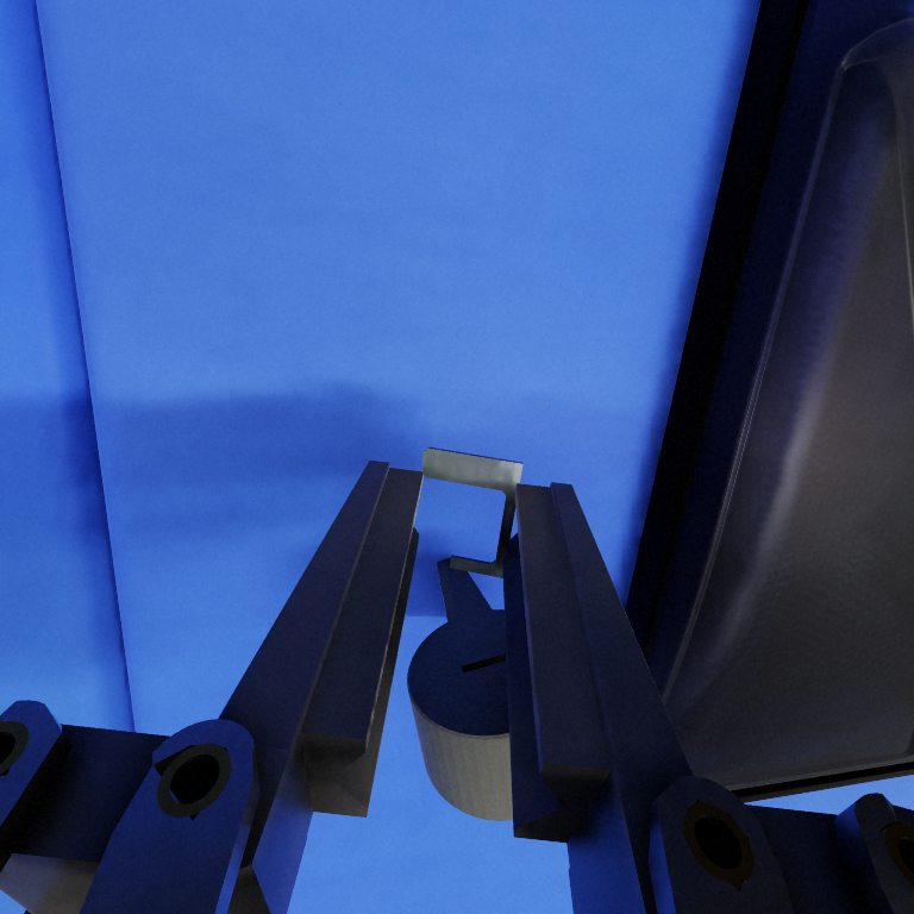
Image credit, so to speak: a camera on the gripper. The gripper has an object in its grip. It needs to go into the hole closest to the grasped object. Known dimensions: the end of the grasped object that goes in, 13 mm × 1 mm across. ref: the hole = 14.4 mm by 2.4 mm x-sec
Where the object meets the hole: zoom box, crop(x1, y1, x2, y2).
crop(300, 400, 610, 710)
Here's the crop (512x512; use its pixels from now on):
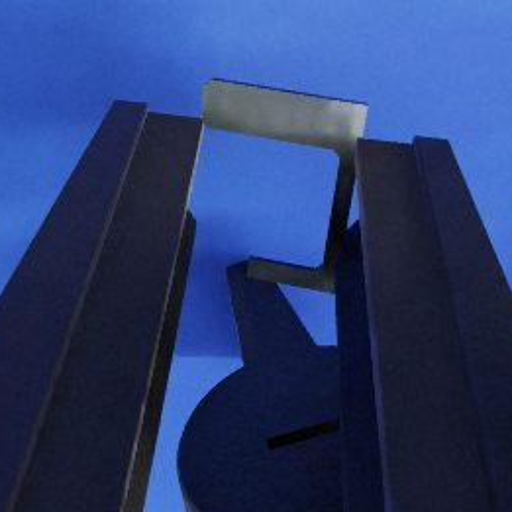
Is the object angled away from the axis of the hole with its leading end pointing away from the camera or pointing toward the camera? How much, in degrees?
3° away
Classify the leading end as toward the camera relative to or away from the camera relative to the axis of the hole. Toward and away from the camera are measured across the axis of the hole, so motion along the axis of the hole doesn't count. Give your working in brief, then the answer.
Leading end at (291, 283), hole at (312, 431)
Gap along the axis ≈ 25.1 mm
Pushed straight in, it lands at (312, 424)
Its miss has a component of 7.5 px away from the camera
Scale that way ≈ 4.76 px/mm
Offset = 7.5 / 4.76 = 1.6 mm
So: Away
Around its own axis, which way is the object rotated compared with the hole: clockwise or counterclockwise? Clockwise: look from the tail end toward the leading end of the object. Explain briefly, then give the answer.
Across its leading end, its midline runs from (247, 274) to (335, 292)
Matched to the hole, that would run from (247, 284) to (333, 282)
So it's rolled about 23° clockwise
So: Clockwise
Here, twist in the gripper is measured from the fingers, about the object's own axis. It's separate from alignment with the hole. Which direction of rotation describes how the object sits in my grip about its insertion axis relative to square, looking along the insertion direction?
Clockwise
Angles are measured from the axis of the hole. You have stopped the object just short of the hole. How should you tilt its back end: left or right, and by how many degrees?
Left, 15°
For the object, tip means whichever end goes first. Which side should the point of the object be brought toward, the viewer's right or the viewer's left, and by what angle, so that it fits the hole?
The viewer's right, 15°
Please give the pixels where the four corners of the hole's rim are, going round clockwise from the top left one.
(265, 439), (354, 413), (359, 424), (269, 450)
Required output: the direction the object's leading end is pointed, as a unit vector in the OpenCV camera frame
[-0.11, 0.94, 0.33]
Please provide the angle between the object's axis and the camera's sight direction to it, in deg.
57
